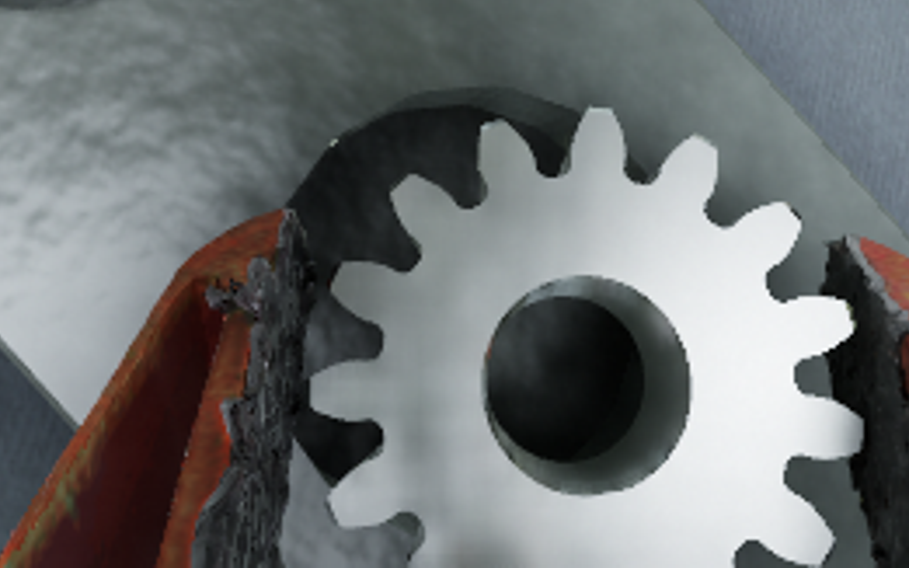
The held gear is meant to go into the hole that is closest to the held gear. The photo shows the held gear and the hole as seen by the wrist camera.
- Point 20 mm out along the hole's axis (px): (541, 310)

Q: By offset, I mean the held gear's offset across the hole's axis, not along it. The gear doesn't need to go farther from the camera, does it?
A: No, it doesn't.

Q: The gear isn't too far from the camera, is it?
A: Yes, it is.
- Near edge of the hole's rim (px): (264, 262)
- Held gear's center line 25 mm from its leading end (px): (586, 383)
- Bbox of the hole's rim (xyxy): [258, 86, 687, 542]

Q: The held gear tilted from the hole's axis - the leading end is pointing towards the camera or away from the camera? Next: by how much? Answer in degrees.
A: Away, 15°

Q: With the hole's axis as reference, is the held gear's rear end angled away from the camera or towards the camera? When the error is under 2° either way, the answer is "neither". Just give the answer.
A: Towards

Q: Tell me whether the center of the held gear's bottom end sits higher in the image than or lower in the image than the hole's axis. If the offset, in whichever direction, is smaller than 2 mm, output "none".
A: Lower
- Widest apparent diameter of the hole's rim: 456 px
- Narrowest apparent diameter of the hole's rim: 428 px
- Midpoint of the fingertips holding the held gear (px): (572, 288)
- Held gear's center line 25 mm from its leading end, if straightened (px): (666, 404)
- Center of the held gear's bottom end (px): (564, 377)
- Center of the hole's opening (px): (484, 304)
